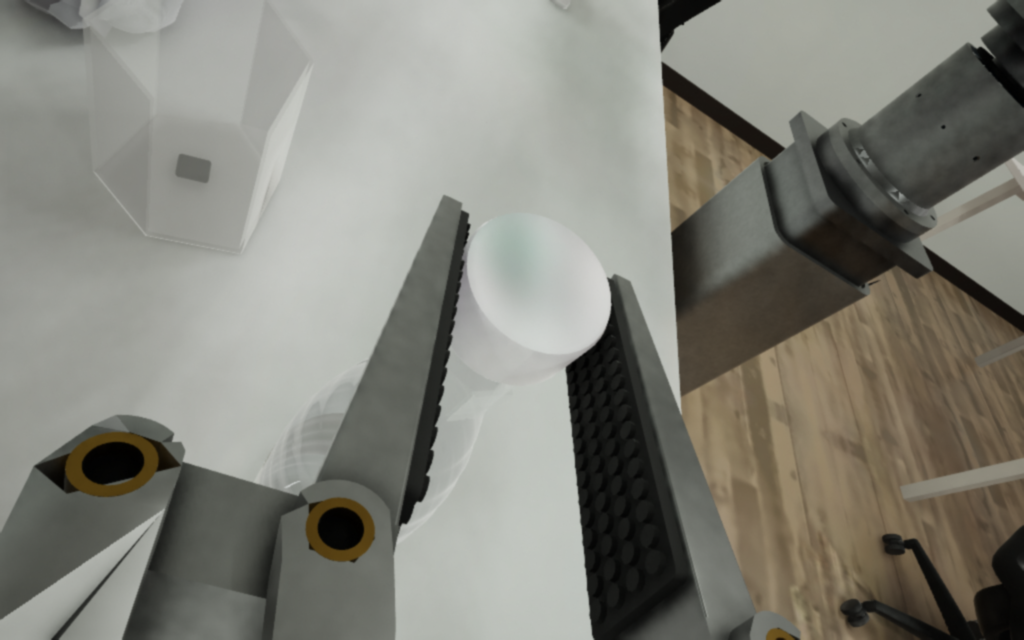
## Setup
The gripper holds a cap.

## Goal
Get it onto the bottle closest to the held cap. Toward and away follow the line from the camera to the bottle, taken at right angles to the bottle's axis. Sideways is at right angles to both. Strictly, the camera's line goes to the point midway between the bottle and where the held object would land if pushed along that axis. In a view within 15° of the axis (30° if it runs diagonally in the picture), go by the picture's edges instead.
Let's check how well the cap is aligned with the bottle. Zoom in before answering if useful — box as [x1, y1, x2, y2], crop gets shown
[370, 200, 610, 440]
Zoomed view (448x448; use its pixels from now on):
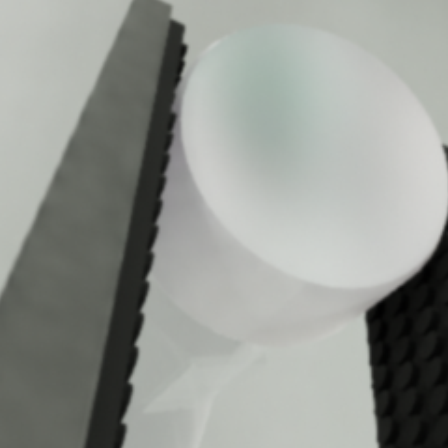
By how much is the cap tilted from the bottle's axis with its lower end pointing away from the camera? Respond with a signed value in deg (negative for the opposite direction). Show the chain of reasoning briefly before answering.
If it were straight, the cap would be seen about 43° from end-on
It's seen about 36° from end-on
Its top leans 43 - 36 = 7° towards the camera, so its lower end points away from the camera
So: 7
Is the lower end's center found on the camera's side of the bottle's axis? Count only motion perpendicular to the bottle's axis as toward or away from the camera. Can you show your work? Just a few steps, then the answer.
Lower end at [254, 222], bottle at [205, 271]
Gap along the axis ≈ 11.0 mm
Pushed straight on, it lands at [212, 263]
Its miss has a component of 10.4 px away from the camera
Scale that way ≈ 5.99 px/mm
Offset = 10.4 / 5.99 = 1.7 mm
So: No
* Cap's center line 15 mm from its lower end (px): [308, 164]
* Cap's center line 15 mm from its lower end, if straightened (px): [319, 156]
